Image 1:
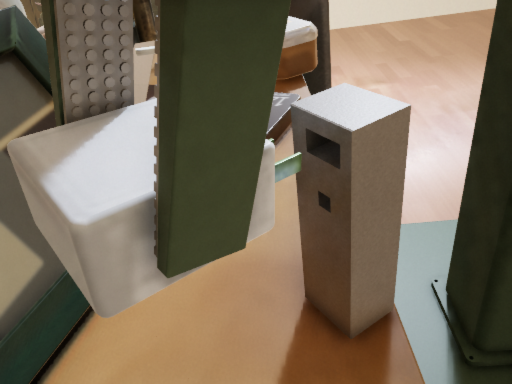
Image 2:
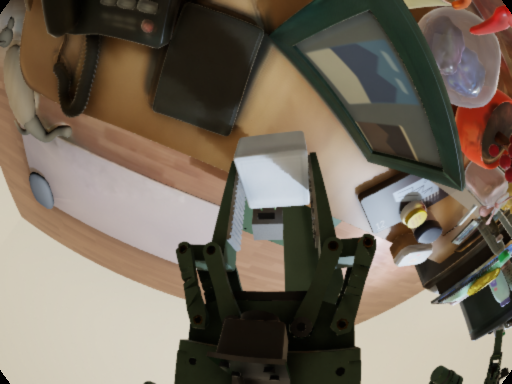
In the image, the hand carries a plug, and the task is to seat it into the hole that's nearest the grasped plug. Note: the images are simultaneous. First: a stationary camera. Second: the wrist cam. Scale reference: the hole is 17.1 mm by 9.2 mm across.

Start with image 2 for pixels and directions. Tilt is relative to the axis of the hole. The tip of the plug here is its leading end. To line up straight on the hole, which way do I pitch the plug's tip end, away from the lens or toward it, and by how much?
Toward the lens, 4.0°
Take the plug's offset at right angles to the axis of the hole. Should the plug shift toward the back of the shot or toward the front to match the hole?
Toward the back
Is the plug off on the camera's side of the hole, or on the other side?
the camera's side
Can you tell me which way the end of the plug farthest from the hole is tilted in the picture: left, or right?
Left
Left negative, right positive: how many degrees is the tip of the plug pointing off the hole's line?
6.5°
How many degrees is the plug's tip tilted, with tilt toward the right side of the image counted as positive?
6.5°
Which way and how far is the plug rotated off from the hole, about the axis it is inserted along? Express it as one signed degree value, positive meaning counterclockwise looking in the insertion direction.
-2.9°
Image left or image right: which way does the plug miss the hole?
Image right
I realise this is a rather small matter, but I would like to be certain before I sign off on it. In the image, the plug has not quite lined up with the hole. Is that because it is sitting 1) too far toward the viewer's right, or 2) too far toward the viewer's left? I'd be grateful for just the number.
1
